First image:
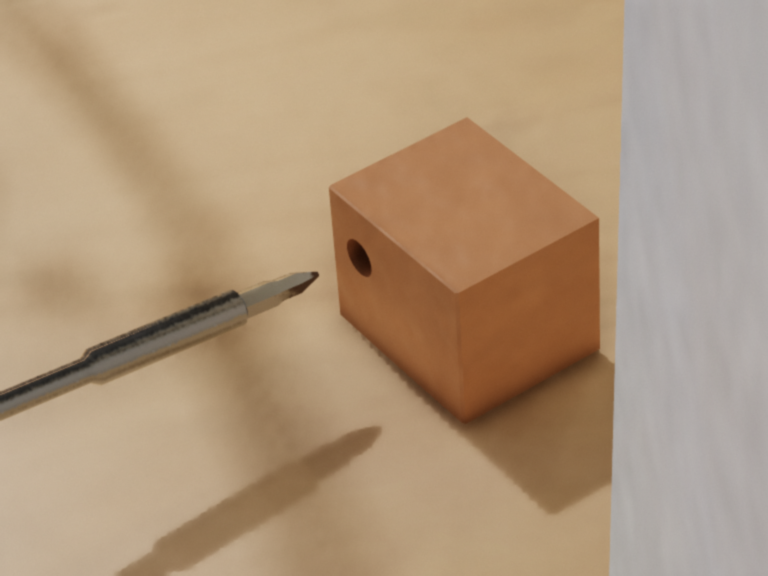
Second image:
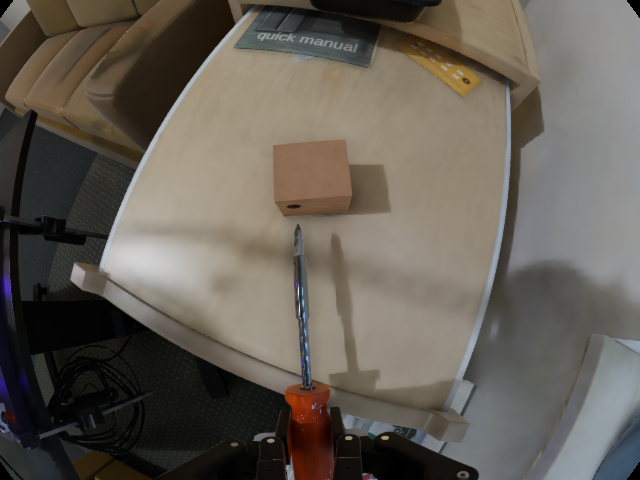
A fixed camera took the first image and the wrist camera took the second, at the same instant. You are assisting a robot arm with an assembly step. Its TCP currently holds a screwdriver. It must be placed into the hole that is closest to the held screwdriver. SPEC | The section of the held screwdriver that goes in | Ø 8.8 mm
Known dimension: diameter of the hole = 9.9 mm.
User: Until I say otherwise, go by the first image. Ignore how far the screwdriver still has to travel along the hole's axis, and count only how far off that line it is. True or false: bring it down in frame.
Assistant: True

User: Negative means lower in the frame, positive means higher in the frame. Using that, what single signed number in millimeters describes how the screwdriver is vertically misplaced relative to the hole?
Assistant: +1.2 mm

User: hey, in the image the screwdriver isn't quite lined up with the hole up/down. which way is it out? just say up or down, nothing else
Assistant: up

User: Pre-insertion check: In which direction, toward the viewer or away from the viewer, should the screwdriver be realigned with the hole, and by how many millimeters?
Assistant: Away from the viewer, 4.8 mm

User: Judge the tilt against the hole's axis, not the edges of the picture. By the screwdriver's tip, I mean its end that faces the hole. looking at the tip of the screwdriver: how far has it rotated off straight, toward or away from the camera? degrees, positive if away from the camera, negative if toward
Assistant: +4°

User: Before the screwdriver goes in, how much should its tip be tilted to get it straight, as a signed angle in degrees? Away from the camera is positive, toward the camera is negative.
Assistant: -4°

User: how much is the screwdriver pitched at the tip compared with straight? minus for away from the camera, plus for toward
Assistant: -4°

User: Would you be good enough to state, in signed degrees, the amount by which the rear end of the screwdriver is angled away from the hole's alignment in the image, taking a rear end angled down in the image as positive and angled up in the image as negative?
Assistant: -4°

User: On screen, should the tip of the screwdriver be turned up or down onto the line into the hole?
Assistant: up

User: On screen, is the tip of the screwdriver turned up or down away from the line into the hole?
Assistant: down
